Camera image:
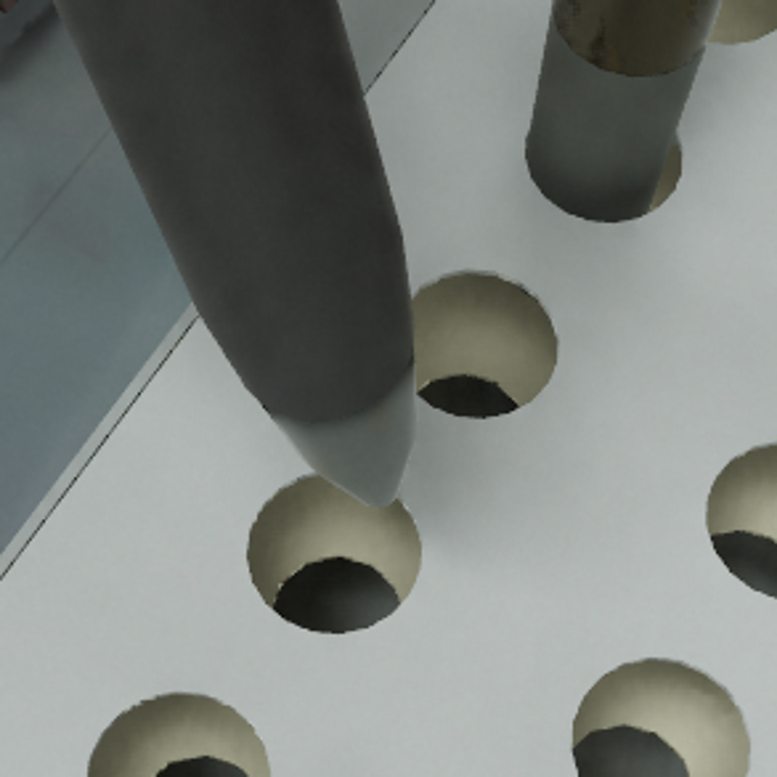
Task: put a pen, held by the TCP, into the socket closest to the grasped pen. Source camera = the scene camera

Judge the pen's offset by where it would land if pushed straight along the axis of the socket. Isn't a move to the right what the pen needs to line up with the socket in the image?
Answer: No
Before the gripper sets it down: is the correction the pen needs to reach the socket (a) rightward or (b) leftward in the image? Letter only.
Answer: b
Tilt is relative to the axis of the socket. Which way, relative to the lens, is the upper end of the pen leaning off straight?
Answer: Away from the lens
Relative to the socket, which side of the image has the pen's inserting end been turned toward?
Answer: Right
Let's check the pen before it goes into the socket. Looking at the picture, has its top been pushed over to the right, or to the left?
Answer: Left
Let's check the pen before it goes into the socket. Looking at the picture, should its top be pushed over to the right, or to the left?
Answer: Right
